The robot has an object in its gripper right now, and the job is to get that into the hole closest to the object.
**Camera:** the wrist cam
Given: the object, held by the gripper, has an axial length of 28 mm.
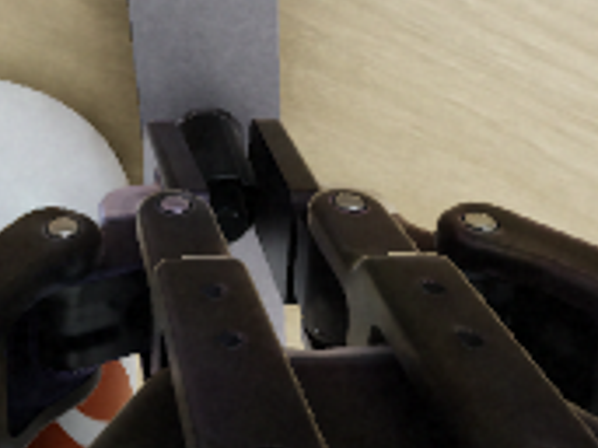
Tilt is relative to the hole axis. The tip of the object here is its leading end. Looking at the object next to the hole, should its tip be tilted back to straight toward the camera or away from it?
Its tip should be tilted back away from the camera.
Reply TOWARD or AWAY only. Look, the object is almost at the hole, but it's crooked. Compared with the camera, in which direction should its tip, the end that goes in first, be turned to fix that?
AWAY
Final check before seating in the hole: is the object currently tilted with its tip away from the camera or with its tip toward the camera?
It is tilted with its tip 7° toward the camera.
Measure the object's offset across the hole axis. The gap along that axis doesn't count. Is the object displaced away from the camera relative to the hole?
No
